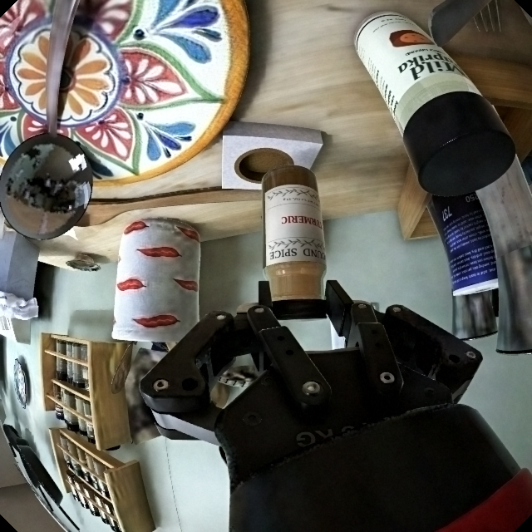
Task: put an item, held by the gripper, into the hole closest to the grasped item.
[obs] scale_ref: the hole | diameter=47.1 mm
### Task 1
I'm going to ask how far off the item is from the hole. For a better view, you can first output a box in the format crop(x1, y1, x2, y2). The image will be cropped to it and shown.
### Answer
crop(70, 40, 400, 370)
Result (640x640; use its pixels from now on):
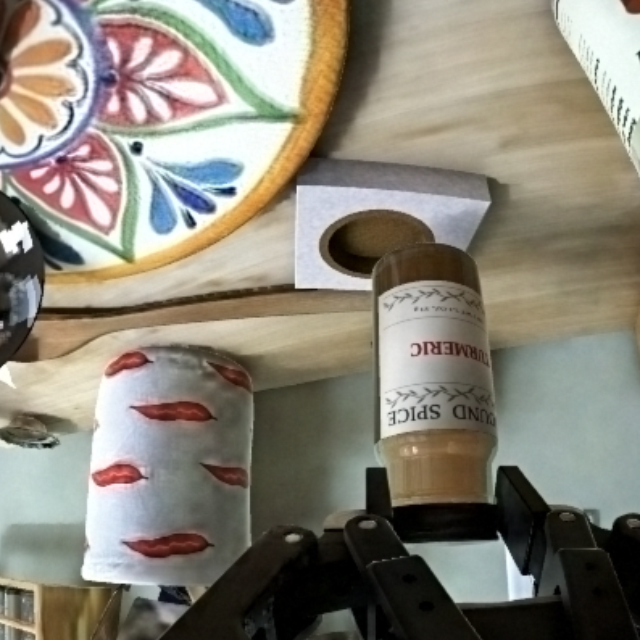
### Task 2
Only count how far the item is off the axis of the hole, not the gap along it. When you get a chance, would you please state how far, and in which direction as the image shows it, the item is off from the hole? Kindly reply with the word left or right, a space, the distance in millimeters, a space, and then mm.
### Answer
right 20.9 mm
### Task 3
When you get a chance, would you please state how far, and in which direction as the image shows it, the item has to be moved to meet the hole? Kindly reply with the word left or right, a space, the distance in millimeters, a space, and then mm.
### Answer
left 20.9 mm
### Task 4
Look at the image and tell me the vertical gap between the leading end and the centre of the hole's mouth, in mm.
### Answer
27.3 mm
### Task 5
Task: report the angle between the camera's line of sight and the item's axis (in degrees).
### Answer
56°
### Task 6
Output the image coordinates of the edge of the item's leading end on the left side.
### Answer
(373,274)
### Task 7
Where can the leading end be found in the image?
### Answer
(425,271)
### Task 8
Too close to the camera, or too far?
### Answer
Too close.
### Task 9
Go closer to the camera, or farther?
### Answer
Farther.
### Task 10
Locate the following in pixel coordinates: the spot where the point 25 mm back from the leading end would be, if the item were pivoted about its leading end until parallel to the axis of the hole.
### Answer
(430,322)
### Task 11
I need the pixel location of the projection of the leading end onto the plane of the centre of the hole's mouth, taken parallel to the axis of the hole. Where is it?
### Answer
(420,223)
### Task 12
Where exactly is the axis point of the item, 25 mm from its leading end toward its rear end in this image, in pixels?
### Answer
(428,322)
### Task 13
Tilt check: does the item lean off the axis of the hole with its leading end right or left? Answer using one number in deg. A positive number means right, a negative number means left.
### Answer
1
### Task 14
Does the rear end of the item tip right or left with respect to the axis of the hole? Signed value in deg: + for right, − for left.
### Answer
-1
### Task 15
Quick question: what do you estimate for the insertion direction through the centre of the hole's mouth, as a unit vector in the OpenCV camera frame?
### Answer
[-0.04, -0.96, 0.26]
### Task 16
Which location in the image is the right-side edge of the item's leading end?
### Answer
(477,270)
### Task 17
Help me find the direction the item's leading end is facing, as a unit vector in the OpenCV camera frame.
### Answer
[-0.02, -0.97, 0.26]
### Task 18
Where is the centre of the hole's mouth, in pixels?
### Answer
(377,247)
